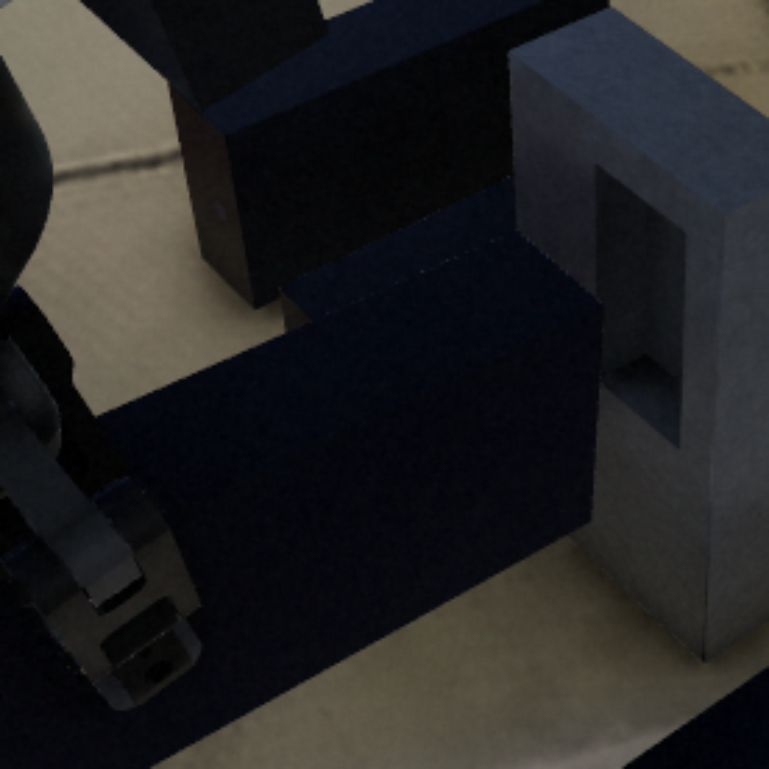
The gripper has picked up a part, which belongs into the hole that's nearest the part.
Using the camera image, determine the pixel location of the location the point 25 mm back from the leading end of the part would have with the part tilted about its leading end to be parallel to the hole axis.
(475, 425)
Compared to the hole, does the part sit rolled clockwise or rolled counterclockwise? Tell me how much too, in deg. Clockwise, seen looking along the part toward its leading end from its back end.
1 deg clockwise
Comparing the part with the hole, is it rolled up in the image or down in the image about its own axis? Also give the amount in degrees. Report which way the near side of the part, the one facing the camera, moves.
1 deg down
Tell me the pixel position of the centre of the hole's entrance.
(639, 311)
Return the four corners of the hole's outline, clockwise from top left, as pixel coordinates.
(594, 162), (686, 233), (680, 451), (597, 380)
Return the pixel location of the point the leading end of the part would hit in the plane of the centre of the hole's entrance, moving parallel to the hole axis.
(656, 325)
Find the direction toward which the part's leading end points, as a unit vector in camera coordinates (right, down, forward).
[0.71, -0.41, 0.58]
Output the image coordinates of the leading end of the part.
(556, 380)
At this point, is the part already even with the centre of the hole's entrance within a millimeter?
No
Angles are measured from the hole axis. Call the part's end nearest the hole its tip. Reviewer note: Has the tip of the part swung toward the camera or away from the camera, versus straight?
The tip has swung 2° away from the camera.
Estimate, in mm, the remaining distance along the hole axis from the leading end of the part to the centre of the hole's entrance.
33.1 mm
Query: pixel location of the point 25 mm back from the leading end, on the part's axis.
(475, 421)
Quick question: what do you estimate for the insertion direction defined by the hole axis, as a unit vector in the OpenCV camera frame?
[0.71, -0.45, 0.55]
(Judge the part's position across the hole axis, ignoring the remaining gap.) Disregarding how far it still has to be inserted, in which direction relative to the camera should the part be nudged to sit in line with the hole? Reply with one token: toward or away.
away
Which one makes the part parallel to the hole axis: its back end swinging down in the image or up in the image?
Down
